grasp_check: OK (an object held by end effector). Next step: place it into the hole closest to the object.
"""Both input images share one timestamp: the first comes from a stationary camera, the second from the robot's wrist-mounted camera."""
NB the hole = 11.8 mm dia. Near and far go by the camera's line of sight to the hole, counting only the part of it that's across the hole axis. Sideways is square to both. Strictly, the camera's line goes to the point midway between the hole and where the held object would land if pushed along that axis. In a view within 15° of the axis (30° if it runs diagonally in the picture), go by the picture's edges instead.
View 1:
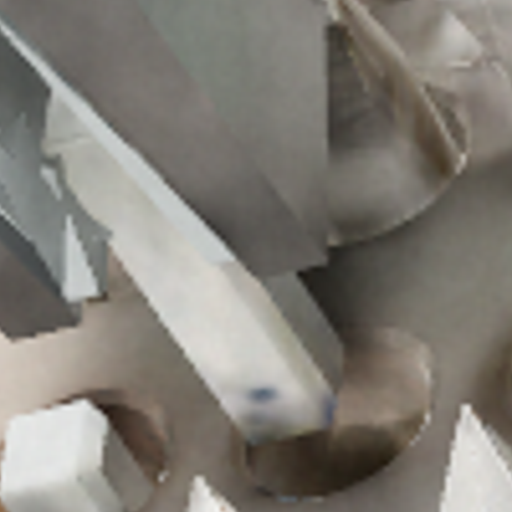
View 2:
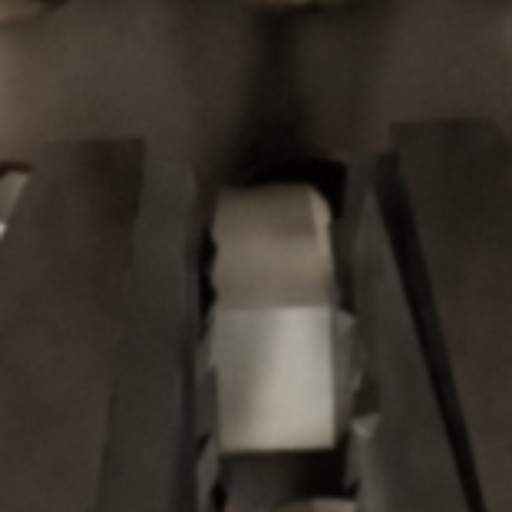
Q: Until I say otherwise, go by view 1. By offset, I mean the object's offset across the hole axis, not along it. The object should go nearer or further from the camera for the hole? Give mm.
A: Nearer, 2.5 mm.
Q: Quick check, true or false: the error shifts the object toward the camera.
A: False
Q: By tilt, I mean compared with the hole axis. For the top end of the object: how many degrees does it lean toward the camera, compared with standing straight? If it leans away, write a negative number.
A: +2°
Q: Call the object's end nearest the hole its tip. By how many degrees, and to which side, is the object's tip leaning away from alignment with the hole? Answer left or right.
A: 2 degrees, right
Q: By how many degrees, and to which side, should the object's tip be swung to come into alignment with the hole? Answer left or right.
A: 2 degrees, left
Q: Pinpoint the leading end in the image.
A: (302, 395)
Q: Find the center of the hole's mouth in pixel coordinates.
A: (333, 413)
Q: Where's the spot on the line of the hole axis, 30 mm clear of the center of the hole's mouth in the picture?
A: (107, 52)
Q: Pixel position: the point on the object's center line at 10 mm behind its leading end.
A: (228, 287)
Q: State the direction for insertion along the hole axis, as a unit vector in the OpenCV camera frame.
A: [0.36, 0.64, 0.68]
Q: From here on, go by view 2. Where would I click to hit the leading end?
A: (274, 236)
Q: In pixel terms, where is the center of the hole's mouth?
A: (310, 262)
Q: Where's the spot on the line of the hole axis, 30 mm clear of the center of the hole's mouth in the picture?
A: (339, 405)
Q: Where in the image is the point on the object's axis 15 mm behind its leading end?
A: (278, 305)
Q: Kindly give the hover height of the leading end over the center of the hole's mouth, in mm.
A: 0.3
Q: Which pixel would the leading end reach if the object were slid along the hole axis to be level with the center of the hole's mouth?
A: (274, 235)
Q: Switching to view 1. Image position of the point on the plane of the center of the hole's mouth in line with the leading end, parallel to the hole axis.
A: (304, 399)
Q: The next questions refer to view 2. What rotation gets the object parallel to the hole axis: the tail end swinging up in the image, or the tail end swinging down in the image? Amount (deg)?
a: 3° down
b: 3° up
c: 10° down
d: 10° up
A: b
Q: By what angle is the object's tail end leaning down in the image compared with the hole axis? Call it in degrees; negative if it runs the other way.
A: 3
